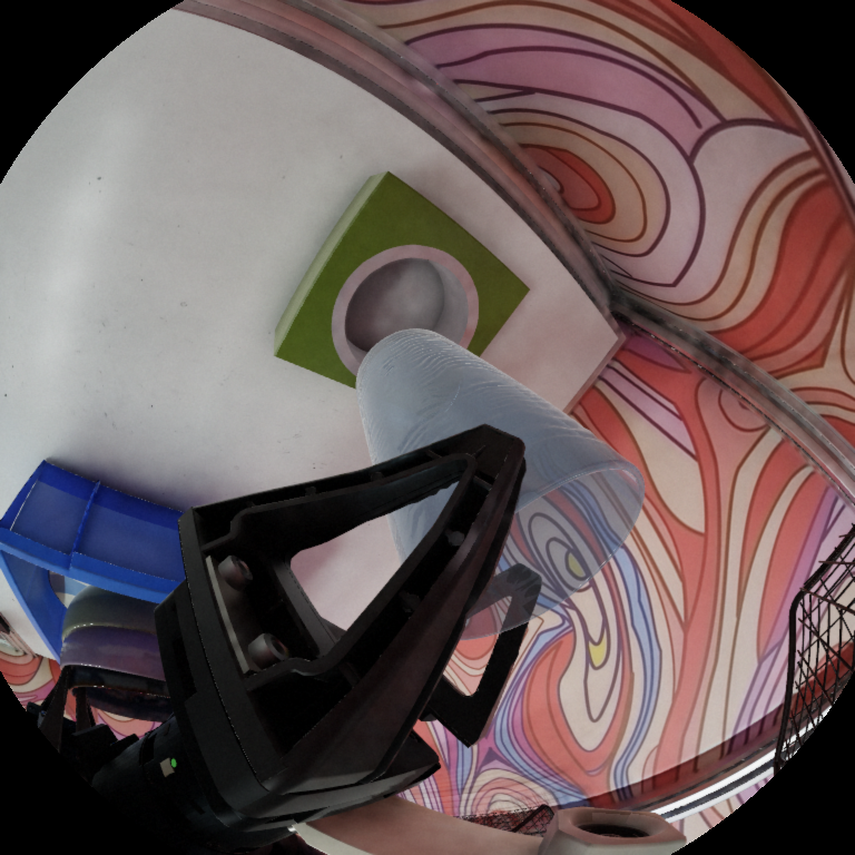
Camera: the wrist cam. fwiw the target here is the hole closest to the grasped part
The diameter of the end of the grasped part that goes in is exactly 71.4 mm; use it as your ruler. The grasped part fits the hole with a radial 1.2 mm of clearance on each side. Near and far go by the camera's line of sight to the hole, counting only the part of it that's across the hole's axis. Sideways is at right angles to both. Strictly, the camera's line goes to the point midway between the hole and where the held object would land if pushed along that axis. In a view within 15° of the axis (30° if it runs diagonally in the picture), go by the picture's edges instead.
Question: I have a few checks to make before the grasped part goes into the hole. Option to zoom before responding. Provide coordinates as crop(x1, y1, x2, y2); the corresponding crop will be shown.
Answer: crop(270, 190, 760, 680)
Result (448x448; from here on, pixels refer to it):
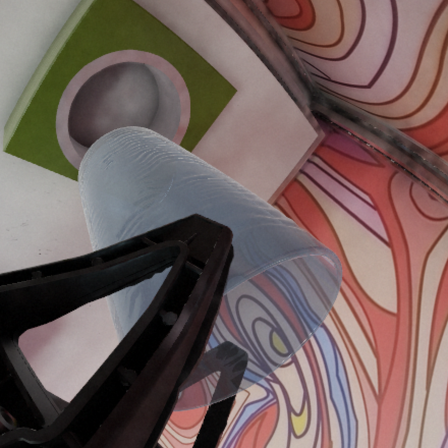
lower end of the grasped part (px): [128, 175]
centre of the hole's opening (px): [127, 120]
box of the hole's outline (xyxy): [67, 61, 180, 172]
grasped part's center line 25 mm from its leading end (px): [140, 192]
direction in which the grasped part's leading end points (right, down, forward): [-0.33, -0.51, 0.80]
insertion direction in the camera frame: [-0.37, -0.59, 0.72]
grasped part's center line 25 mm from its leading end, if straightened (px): [142, 195]
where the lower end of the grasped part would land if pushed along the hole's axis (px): [126, 171]

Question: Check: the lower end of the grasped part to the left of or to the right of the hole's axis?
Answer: left

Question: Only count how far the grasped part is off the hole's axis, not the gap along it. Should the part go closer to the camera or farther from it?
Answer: Closer

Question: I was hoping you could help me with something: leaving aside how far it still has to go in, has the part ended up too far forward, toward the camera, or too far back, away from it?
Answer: back

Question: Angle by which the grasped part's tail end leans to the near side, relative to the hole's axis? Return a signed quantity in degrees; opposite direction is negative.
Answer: 6.7

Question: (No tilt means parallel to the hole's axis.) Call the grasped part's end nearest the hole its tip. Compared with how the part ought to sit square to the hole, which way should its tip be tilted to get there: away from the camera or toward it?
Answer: Toward it
